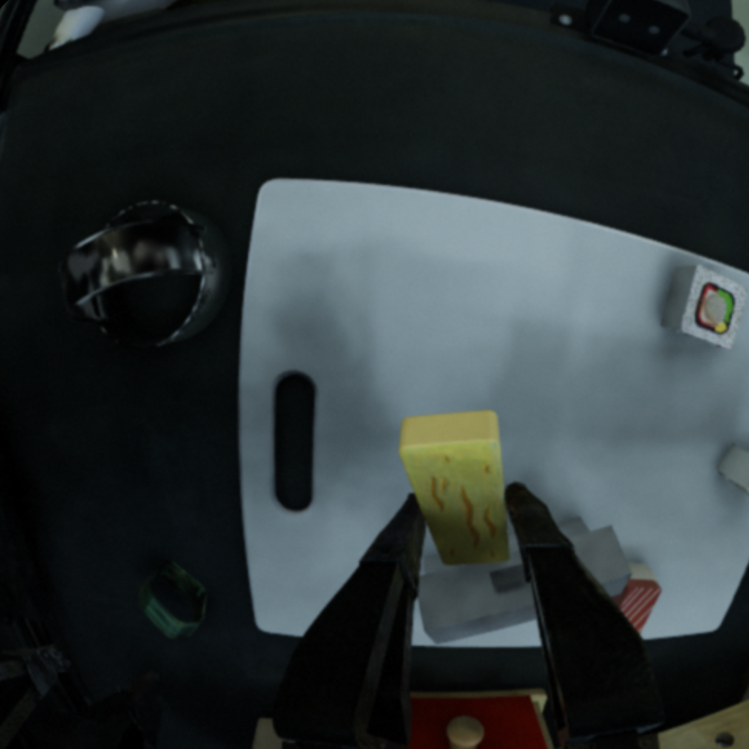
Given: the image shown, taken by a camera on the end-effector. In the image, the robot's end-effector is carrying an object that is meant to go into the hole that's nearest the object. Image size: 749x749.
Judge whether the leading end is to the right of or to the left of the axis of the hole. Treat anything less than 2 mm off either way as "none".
Left
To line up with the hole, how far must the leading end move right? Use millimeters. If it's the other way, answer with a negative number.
17
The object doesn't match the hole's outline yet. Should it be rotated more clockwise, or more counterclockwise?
It should be rotated more counterclockwise.
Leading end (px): (476, 552)
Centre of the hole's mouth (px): (520, 575)
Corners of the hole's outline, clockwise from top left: (489, 572), (545, 557), (552, 579), (495, 594)
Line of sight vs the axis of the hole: 20°
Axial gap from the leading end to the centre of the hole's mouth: 32 mm
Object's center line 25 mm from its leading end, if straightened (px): (468, 523)
